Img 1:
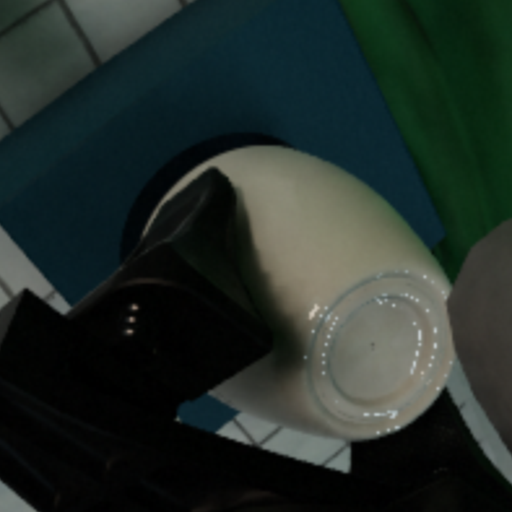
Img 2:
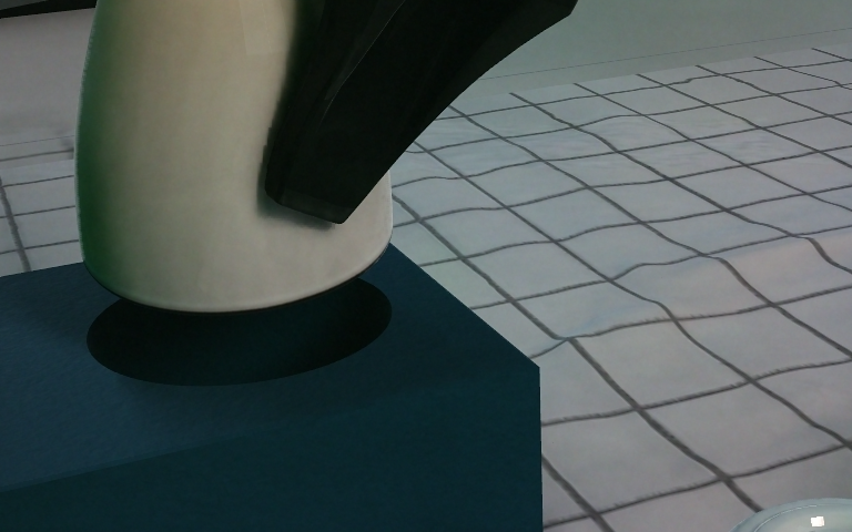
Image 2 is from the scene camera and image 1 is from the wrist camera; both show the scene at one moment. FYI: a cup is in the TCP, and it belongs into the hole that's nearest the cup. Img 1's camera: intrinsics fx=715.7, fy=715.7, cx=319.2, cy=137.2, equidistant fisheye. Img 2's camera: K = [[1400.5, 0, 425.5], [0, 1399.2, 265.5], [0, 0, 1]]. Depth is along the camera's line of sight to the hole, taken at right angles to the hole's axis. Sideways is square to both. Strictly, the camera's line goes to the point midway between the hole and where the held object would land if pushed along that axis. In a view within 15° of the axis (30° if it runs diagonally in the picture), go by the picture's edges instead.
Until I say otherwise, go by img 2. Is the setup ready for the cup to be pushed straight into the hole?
Not yet. Swing the cup's tail end 11 deg farther from the camera, pivoting on its leading end. Shift the cup 2 mm left and 3 mm farther from the camera. Then push it straight in.
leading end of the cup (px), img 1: [255, 267]
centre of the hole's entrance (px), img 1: [230, 242]
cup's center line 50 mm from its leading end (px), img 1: [330, 317]
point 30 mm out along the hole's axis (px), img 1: [271, 280]
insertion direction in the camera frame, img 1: [-0.51, -0.26, 0.82]
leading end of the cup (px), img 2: [238, 233]
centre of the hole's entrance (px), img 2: [240, 319]
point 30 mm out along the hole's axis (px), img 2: [229, 208]
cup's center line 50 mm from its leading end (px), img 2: [222, 45]
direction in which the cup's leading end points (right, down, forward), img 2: [0.00, 0.84, 0.54]
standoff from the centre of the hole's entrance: 24 mm
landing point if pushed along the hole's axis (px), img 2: [247, 323]
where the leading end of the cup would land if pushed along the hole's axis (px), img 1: [224, 238]
